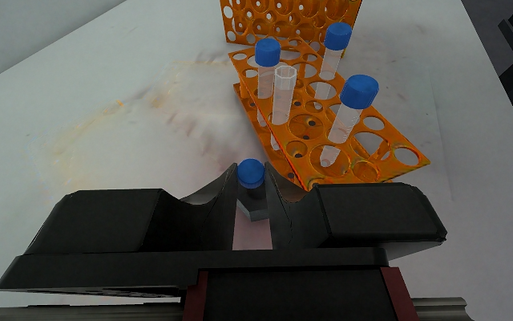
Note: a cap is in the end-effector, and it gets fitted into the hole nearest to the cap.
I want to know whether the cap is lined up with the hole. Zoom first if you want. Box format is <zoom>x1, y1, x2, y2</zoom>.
<zoom>200, 140, 300, 240</zoom>
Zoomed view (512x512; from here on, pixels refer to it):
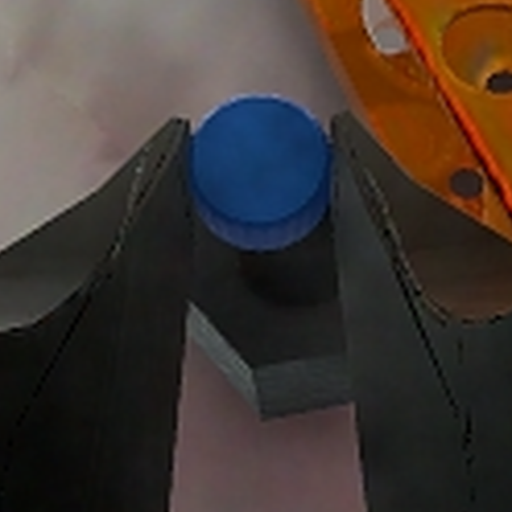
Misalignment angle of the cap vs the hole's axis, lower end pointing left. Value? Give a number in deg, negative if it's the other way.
0.4
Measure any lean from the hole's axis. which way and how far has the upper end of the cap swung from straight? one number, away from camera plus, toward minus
-13.3°
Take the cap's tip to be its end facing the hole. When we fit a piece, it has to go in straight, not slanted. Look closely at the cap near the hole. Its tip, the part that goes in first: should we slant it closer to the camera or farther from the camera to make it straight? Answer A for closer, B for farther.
A
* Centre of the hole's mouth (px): (297, 248)
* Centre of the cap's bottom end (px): (262, 181)
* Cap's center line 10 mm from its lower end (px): (259, 163)
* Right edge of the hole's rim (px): (361, 241)
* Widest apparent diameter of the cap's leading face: 140 px
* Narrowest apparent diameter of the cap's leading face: 133 px
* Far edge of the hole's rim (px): (291, 192)
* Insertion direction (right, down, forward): [0.04, 0.55, 0.84]
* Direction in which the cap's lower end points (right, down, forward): [0.01, 0.34, 0.94]
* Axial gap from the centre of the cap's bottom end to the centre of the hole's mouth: 25.2 mm
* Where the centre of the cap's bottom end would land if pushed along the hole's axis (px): (271, 251)
